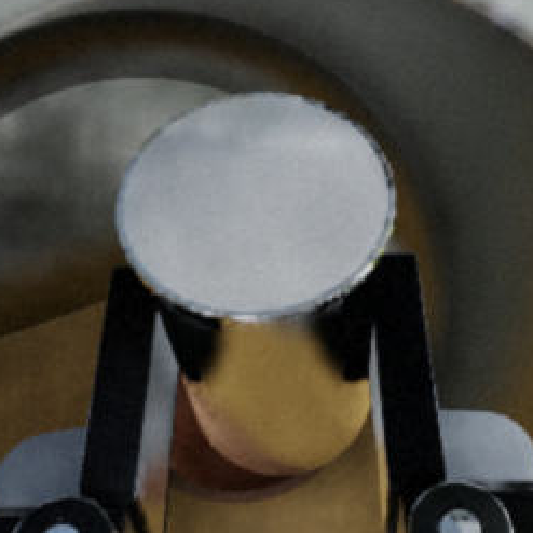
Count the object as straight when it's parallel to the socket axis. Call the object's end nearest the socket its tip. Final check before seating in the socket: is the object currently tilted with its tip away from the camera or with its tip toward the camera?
It is tilted with its tip 17.5° away from the camera.

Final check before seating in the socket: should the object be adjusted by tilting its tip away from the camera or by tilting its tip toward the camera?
It should be adjusted by tilting its tip 17.5° toward the camera.

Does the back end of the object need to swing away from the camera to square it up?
Yes

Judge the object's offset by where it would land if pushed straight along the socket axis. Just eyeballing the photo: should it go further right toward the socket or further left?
It should go further left.

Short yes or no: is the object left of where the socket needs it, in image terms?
No
